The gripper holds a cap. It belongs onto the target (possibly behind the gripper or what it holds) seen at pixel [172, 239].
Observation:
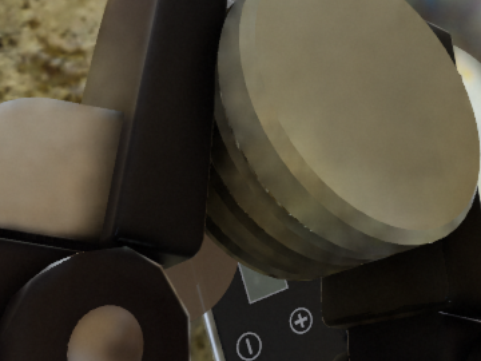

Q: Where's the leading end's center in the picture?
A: [280, 141]
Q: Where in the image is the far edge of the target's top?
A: [238, 216]
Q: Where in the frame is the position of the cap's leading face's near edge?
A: [167, 168]
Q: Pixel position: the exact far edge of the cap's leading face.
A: [363, 121]
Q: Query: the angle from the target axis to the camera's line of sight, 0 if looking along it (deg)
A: 22°
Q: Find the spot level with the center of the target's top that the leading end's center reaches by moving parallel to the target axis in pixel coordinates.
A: [172, 186]
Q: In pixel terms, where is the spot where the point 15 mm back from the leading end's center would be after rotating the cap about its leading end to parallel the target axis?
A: [360, 108]
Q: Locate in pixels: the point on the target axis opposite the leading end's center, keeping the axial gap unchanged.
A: [285, 215]
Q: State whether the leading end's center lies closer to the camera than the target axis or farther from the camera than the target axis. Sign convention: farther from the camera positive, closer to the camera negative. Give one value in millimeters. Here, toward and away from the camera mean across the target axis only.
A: 2.2
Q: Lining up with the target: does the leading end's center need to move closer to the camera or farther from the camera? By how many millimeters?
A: closer, 2.2 mm
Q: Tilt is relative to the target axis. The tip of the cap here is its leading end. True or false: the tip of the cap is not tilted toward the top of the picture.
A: True
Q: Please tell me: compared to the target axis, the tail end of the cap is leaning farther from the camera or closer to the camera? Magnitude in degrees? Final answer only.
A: farther, 7°
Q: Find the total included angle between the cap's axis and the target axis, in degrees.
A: 10°
